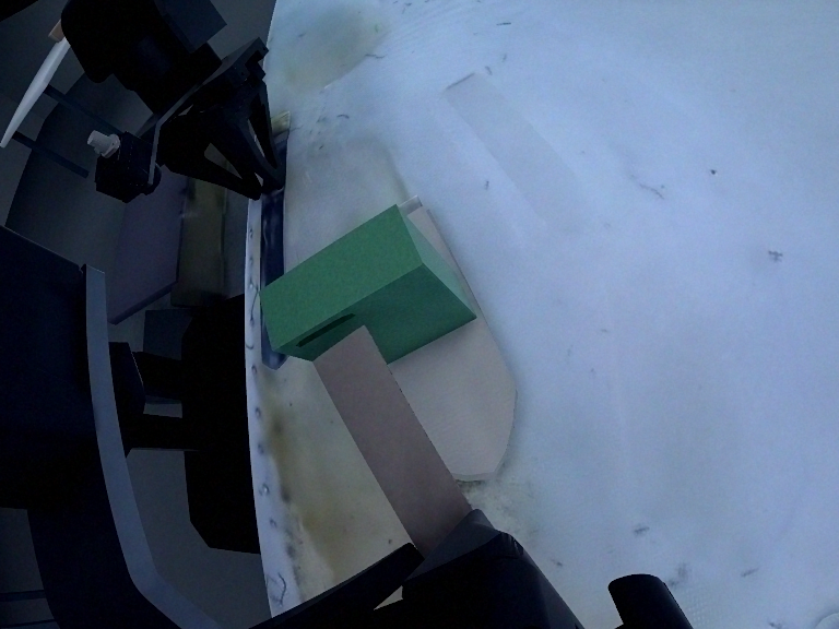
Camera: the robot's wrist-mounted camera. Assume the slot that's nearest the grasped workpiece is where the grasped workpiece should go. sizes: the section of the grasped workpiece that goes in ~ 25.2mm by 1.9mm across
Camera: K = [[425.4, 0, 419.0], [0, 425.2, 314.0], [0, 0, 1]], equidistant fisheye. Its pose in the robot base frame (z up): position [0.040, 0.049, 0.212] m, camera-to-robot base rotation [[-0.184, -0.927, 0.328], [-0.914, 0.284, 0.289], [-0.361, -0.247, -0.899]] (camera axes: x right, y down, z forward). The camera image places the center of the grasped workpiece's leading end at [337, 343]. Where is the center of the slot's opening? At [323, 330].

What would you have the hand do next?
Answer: Swing the grasped workpiece's back end 9° left and 2° to the near side, pivoting on its leading end. Shift the grasped workpiece 3.5 mm left and 6.2 mm to the far side. Then guide it straight in.
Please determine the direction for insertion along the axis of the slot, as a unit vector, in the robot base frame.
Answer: [0.98, 0.20, 0.00]
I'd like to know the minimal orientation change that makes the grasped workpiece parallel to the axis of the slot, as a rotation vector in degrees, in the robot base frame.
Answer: [-1, 6, -7]
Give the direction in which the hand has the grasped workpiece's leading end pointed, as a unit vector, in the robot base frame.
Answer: [0.94, 0.31, 0.11]
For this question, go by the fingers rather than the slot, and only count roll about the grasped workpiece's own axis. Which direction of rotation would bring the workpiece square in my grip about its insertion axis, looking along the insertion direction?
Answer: Clockwise
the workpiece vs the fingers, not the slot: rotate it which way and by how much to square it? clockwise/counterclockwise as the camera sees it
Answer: clockwise, 3°
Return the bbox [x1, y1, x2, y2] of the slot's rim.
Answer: [296, 313, 355, 347]
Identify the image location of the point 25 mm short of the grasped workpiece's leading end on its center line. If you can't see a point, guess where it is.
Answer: [369, 402]
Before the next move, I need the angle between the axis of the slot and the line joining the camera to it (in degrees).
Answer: 65
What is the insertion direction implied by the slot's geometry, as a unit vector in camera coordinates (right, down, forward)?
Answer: [-0.36, -0.85, 0.38]
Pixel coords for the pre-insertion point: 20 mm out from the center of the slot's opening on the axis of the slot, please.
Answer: [338, 377]
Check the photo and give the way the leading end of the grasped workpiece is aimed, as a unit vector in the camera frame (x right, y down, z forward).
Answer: [-0.50, -0.81, 0.30]
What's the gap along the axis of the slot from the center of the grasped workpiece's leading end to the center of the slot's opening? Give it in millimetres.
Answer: 9.8 mm
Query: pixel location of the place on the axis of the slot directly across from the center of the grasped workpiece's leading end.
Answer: [330, 352]
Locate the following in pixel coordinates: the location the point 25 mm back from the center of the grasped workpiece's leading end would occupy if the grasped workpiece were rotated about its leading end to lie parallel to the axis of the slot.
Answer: [359, 406]
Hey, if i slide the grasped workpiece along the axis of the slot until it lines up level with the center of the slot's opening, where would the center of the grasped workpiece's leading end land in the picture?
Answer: [330, 321]
